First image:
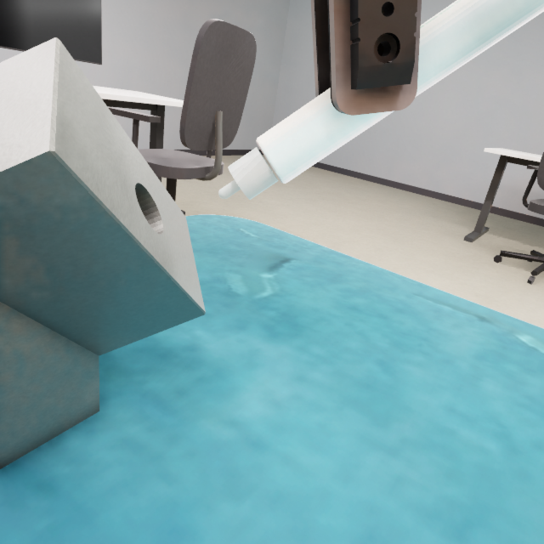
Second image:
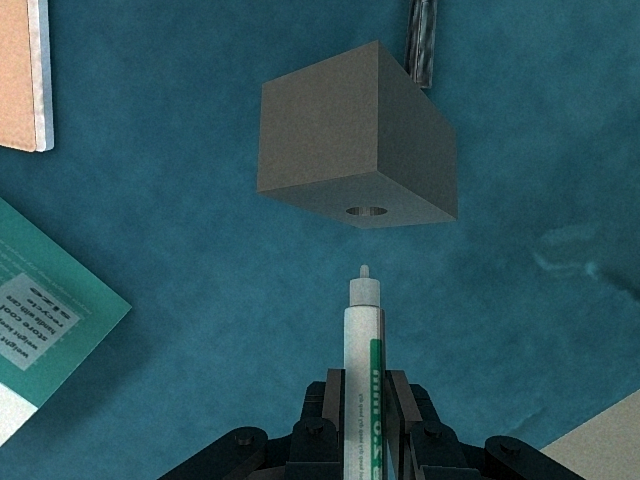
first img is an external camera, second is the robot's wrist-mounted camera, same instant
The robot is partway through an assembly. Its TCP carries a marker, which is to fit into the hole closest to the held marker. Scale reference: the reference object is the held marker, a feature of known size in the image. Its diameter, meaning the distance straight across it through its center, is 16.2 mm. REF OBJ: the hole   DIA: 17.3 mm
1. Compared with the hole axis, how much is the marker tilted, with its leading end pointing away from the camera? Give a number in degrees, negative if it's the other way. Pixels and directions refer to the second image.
+12
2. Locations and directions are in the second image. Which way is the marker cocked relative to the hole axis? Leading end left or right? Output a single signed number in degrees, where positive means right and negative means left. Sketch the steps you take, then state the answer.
Leading end at (364,264)
50 mm back along its center line: (364,391)
If it were straight, that would be at (362,388)
The difference has a component of 2.1 px right
At about 2.58 px/mm, that's 2.1 / 2.58 = 0.8 mm
Its tail end leans asin(0.8 / 50) = 1° that way, so its leading end points left
=> -1
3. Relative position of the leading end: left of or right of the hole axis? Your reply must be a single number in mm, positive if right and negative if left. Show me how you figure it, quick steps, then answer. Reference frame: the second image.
Leading end at (364,264), hole at (366,211)
Gap along the axis ≈ 21.9 mm
Pushed straight in, it lands at (365,213)
Its miss has a component of 1.4 px left
Scale that way ≈ 2.37 px/mm
Offset = 1.4 / 2.37 = 0.6 mm
=> -0.6
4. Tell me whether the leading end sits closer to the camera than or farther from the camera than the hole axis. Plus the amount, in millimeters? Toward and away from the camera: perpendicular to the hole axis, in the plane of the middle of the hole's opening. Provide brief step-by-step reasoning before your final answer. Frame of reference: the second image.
The second image: leading end at (364,264), hole at (366,211)
The first image: leading end at (219,196), hole at (149,208)
Let g be the gap along the axis, d the offset away from the second image's camera, and s the offset to the right in the second image
s ≈ -0.6 mm
In the second image it looks 22.4 mm out along the axis: 0.97 g + 0.22 d = 22.4
In the first image it looks 4.7 mm across the axis (down is positive): 0.98 d - 0.22 s = 4.7
Solving: g = 22.0 mm, d = 4.7 mm
=> Farther, 4.7 mm
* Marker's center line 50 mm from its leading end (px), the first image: (356,103)
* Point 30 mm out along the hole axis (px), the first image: (237,172)
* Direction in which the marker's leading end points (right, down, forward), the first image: [-0.84, 0.53, 0.15]
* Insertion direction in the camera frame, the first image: [-0.93, 0.36, 0.07]
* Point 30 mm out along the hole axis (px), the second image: (365,283)
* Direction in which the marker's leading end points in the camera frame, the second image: [0.03, -0.94, 0.35]
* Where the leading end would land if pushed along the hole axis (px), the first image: (156,222)
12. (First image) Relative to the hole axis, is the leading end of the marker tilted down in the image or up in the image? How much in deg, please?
Down, 11°
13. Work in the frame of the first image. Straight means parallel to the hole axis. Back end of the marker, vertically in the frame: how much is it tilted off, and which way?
11°, up
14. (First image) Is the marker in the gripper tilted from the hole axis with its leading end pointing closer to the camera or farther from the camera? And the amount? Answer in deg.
Farther, 2°
